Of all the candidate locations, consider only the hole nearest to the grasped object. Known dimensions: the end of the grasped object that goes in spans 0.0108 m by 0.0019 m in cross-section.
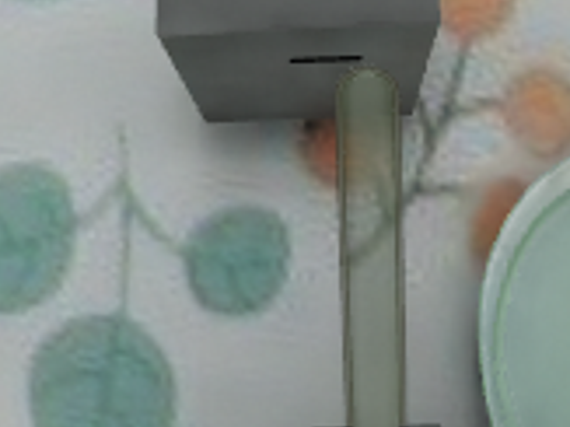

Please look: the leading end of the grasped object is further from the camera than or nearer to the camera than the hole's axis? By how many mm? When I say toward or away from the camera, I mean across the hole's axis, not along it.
further, 4.5 mm
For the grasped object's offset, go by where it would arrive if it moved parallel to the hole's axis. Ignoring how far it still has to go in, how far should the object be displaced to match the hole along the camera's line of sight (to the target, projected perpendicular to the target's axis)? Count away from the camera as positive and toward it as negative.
-4.5 mm
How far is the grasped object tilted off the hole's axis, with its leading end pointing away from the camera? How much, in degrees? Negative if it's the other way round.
-1
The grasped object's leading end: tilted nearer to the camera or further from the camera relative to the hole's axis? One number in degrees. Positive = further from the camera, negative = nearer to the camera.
-1
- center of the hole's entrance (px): [325, 59]
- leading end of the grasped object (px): [366, 66]
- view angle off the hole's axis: 72 deg
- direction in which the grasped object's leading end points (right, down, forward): [-0.03, -1.00, 0.02]
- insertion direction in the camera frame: [-0.04, -1.00, 0.04]
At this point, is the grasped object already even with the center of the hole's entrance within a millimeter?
yes
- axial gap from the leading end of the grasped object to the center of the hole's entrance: 0.0 mm
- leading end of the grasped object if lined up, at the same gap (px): [325, 59]
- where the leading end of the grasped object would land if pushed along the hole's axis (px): [366, 66]
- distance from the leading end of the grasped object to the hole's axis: 7.9 mm
